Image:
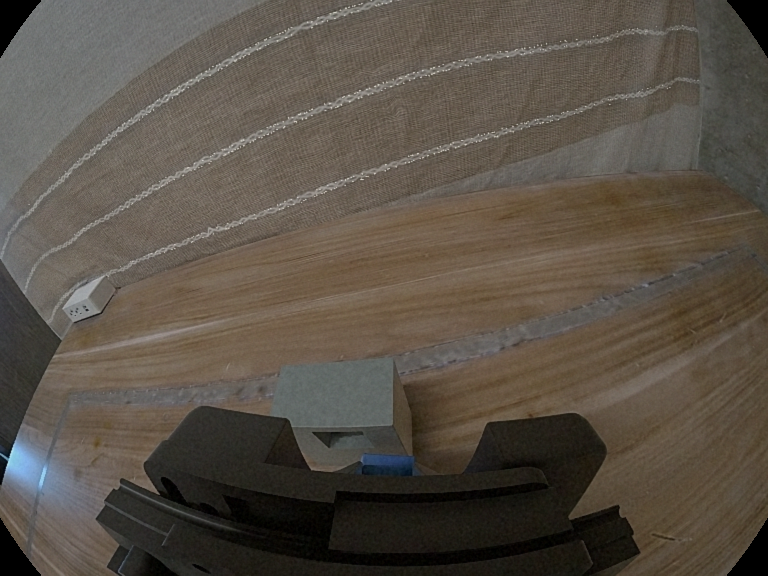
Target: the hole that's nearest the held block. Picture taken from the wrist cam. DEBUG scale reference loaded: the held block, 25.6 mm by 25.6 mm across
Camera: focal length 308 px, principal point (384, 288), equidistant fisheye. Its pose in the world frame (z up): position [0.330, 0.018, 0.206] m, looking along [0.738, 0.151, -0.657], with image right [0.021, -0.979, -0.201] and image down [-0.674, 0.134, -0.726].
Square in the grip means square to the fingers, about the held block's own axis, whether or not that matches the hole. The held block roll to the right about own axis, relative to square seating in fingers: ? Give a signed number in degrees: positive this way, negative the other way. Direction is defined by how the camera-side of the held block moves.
+9

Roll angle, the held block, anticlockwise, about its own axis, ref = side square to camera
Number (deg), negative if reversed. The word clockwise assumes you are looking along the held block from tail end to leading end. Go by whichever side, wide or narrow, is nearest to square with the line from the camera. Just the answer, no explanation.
-8

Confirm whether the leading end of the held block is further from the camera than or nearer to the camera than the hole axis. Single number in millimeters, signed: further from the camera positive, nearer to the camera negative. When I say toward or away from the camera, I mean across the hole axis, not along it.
+1.9

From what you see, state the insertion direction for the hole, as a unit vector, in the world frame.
[1.00, 0.00, 0.00]

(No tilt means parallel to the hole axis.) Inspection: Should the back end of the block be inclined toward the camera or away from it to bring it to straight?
The back end should be inclined 2° toward the camera.

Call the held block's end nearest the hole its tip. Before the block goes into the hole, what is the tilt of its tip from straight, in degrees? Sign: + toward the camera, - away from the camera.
+2°

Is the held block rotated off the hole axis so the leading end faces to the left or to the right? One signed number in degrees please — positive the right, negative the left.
0

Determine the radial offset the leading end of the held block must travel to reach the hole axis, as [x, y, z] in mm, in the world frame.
[0.0, 20.8, 7.8]

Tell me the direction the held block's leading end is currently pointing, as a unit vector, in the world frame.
[1.00, -0.01, 0.03]

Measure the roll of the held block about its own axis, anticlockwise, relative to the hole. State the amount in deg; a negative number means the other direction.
-20

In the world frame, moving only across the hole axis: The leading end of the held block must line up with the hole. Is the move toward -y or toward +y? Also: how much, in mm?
+y, 20.8 mm

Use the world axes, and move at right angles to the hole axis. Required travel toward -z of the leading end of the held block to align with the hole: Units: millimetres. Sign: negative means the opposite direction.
-7.8
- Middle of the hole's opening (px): (344, 440)
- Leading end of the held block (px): (385, 460)
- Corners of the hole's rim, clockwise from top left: (310, 431), (362, 431), (375, 448), (329, 448)
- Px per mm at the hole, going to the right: 1.9
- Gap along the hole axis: 9.3 mm
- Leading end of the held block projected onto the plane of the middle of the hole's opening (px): (385, 444)
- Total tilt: 2°
